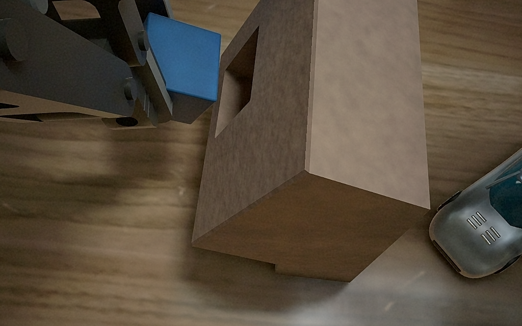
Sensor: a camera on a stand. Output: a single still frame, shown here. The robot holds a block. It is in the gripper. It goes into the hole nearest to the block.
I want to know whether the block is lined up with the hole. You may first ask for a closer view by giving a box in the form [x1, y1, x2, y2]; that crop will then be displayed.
[90, 0, 330, 240]
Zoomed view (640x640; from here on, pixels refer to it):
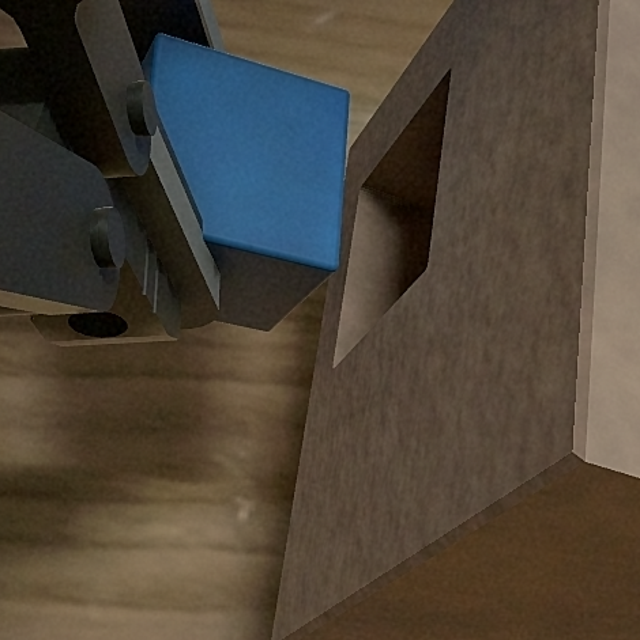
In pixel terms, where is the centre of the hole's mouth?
[389, 223]
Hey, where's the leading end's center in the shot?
[309, 216]
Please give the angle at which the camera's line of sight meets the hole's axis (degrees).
74°
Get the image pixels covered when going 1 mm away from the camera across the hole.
2.2
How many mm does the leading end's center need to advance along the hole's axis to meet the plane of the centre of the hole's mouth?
7 mm
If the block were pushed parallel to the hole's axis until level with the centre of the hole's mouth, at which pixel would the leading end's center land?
[360, 234]
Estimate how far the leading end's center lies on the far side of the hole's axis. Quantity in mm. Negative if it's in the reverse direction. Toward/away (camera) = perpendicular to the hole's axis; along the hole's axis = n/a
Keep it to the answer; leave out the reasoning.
12
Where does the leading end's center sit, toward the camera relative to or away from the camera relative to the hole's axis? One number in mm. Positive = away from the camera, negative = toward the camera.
12
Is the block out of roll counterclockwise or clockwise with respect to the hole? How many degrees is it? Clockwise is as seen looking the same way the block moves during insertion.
Clockwise, 6°
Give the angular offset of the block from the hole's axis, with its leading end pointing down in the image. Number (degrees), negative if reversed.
-5
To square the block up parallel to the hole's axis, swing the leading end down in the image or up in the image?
Down
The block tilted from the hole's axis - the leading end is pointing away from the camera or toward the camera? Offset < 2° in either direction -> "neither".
Away
